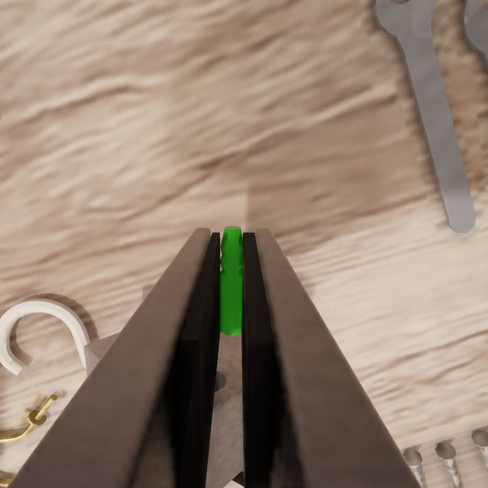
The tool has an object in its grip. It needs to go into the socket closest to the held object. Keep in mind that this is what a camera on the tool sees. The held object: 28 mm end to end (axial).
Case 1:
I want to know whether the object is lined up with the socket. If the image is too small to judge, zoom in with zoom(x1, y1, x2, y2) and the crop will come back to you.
zoom(120, 230, 350, 460)
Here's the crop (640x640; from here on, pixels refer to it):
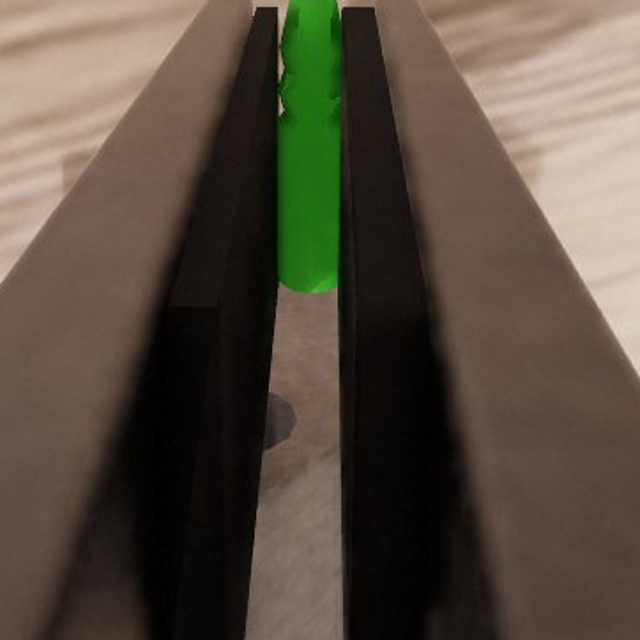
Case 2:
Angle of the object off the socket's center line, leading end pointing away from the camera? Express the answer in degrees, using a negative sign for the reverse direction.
1
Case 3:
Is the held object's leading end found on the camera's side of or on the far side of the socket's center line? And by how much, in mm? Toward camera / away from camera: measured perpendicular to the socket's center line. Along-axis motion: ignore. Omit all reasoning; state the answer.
far side, 6.1 mm
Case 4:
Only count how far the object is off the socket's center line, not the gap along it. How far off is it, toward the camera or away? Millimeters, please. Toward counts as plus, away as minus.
-6.1 mm
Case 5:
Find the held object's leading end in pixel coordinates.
[311, 275]
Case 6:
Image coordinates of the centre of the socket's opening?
[247, 419]
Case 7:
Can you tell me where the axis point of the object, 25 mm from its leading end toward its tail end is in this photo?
[312, 26]
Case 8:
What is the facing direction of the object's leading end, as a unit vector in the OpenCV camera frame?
[-0.01, 0.96, 0.28]
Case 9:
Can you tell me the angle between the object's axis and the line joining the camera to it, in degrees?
60°
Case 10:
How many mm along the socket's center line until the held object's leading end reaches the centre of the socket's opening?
11.5 mm
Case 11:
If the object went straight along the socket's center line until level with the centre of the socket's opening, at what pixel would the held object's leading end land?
[310, 378]
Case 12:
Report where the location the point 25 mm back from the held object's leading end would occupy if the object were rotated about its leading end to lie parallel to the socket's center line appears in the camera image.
[314, 24]
